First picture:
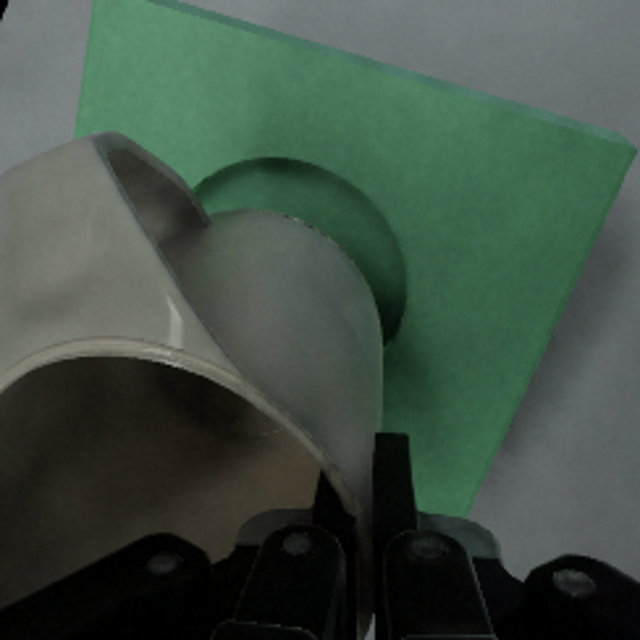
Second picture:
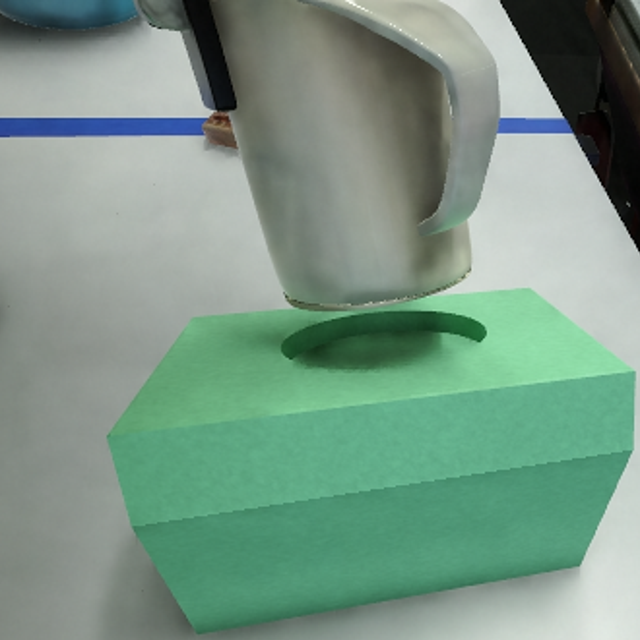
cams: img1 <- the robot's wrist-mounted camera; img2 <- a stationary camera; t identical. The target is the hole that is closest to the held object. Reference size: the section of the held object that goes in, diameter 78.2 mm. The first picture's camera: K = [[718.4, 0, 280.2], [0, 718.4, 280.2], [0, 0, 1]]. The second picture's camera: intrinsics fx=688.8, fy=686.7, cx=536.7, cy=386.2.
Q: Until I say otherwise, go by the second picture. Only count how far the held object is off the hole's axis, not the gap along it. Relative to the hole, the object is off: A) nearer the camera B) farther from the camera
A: B

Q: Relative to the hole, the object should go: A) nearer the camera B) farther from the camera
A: A

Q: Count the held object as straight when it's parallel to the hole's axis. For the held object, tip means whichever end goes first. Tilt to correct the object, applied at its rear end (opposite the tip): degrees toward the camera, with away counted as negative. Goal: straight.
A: -2°
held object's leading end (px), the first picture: (253, 328)
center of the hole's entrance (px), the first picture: (279, 283)
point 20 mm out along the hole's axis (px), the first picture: (262, 305)
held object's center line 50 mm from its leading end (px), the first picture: (214, 409)
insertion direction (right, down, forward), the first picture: [0.26, -0.33, 0.91]
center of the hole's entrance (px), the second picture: (386, 335)
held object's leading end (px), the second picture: (380, 281)
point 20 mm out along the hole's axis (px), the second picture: (381, 288)
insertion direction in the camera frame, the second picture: [0.03, 0.93, 0.36]
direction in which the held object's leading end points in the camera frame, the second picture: [0.11, 0.90, 0.42]
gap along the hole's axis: 21.3 mm
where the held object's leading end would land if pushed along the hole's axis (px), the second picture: (386, 330)
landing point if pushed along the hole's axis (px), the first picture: (272, 303)

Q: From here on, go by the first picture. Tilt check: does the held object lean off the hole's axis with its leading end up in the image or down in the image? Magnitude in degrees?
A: down, 1 deg

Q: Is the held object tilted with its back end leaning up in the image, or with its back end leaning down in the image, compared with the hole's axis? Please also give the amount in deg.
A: up, 1 deg
